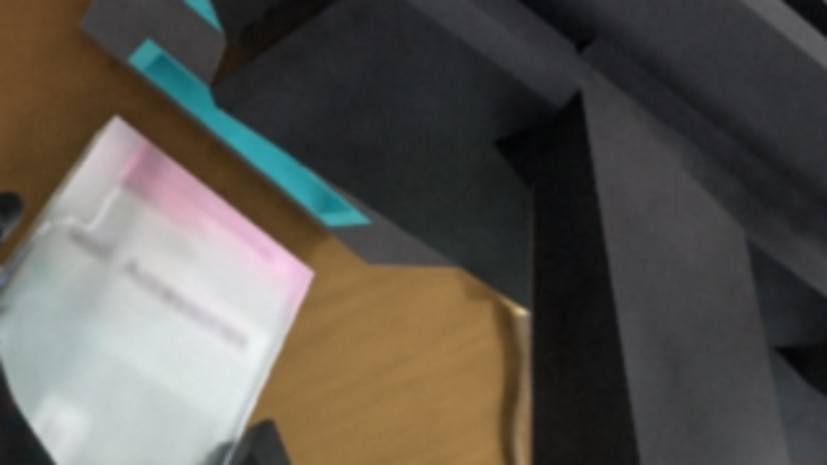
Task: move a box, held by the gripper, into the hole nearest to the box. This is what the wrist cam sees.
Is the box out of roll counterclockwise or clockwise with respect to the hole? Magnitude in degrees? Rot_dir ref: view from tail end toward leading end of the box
clockwise, 1°

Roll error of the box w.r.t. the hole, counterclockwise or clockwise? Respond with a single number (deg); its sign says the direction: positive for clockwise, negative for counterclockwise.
1

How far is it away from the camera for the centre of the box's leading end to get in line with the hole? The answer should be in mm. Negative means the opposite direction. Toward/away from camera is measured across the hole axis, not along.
-1.9

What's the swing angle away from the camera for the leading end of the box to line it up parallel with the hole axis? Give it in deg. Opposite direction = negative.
-6

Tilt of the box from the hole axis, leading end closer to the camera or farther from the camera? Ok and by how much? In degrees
farther, 6°

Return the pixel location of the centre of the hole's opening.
[244, 138]

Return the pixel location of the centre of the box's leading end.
[202, 200]

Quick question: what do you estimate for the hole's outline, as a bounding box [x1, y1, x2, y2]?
[143, 52, 354, 214]

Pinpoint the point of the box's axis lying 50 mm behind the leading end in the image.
[106, 358]

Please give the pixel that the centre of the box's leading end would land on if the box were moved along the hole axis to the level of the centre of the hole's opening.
[242, 140]

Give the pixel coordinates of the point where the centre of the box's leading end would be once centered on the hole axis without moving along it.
[203, 198]

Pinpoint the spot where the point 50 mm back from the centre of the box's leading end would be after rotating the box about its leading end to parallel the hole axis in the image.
[98, 354]
